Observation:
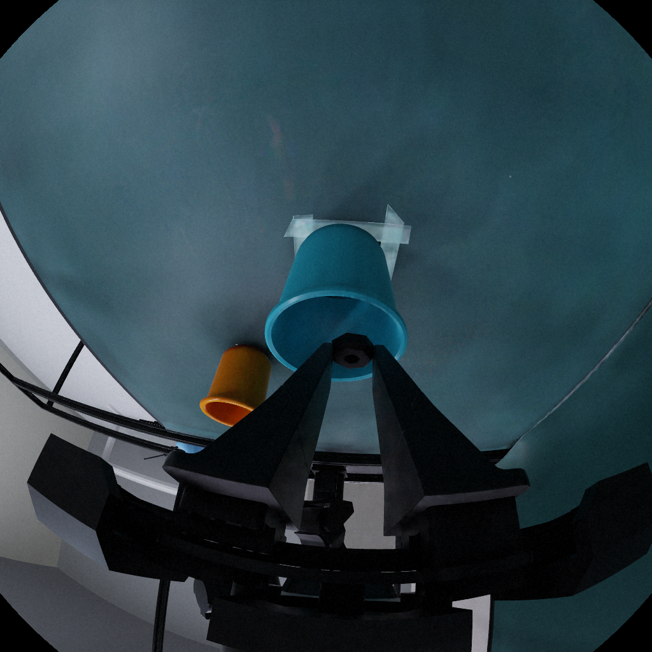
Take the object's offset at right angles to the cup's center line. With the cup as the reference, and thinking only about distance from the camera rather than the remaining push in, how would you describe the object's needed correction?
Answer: Further from the camera
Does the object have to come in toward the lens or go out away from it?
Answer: out
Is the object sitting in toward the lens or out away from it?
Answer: in
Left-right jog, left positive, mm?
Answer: 7.9 mm
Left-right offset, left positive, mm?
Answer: -7.9 mm
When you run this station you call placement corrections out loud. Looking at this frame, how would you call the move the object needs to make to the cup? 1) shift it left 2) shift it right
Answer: 1
